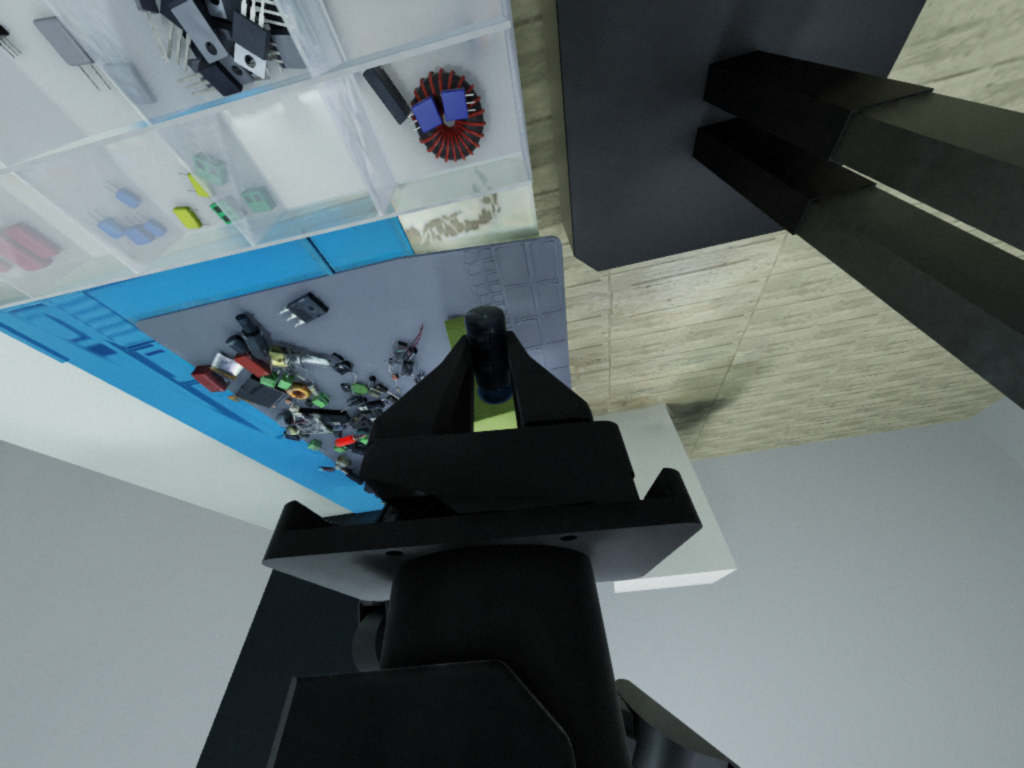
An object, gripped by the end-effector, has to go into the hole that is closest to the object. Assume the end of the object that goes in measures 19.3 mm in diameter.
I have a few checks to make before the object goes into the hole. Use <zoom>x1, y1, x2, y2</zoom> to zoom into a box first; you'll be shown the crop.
<zoom>390, 280, 610, 500</zoom>
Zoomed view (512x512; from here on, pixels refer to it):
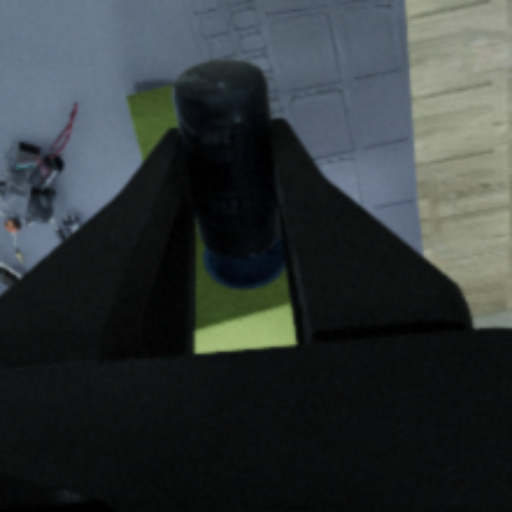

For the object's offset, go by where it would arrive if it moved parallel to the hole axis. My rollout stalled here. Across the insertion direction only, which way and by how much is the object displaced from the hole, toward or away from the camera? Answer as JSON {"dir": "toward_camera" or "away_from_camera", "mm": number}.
{"dir": "toward_camera", "mm": 10.7}

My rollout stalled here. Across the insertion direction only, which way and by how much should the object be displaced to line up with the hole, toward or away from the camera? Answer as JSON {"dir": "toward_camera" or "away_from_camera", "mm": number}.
{"dir": "away_from_camera", "mm": 10.7}

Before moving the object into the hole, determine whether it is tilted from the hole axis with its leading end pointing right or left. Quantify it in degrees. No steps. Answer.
0°

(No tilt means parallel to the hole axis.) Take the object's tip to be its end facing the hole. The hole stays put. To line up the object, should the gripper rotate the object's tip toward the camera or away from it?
Rotate the tip 11° away from the camera.

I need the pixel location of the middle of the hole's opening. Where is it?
(246, 253)

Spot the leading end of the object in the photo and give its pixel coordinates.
(241, 235)

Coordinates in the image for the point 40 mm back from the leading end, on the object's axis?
(217, 79)

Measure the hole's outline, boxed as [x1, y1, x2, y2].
[208, 224, 285, 285]

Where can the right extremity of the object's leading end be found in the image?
(281, 229)

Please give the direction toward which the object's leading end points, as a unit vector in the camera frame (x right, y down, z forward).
[0.08, 0.76, 0.64]

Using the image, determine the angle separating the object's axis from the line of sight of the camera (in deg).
51°

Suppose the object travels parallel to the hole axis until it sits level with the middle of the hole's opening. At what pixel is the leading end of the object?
(249, 286)

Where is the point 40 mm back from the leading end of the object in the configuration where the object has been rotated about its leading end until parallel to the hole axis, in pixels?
(221, 101)
